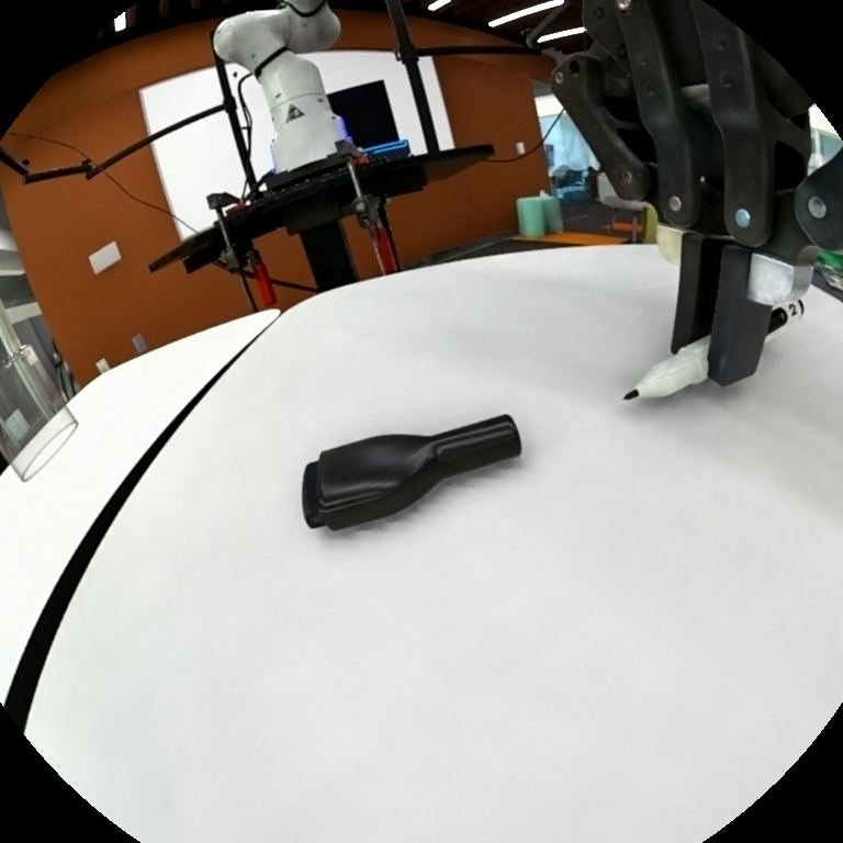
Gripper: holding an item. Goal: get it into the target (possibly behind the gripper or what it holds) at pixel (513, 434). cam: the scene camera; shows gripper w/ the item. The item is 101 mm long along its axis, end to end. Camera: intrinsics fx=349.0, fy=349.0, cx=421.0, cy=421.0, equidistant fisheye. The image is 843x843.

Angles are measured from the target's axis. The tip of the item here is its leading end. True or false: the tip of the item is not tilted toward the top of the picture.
True
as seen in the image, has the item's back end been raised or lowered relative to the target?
it's been raised.
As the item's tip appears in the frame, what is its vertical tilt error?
Tip tilted down
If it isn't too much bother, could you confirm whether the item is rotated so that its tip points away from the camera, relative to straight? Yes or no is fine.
Yes
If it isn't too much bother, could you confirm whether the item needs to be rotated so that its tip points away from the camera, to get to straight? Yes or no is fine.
No
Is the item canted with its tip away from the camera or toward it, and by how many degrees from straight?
Tip away from the camera, 5°
